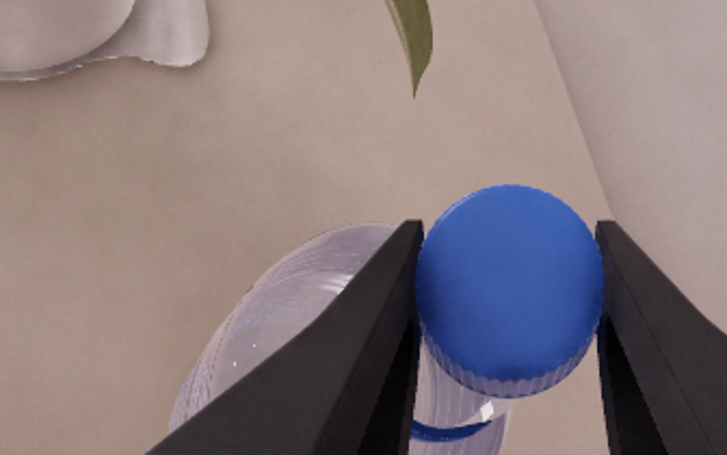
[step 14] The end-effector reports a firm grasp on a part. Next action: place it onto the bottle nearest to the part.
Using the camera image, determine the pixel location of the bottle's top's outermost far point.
[532, 306]

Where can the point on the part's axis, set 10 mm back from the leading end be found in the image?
[510, 277]

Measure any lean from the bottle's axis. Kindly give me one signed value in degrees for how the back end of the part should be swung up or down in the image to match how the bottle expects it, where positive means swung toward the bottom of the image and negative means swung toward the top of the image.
+12°

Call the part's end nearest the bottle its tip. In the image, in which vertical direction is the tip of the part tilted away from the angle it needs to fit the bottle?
Down

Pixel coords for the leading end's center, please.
[508, 295]

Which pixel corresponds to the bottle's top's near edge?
[402, 365]

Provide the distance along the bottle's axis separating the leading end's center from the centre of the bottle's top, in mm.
8.6 mm

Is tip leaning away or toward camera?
away

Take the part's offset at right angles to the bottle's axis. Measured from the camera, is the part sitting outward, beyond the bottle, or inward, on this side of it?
Outward

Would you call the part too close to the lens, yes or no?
No

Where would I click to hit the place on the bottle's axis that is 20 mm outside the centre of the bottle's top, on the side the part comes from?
[529, 309]

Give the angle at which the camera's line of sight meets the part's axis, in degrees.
15°

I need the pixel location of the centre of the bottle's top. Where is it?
[472, 333]
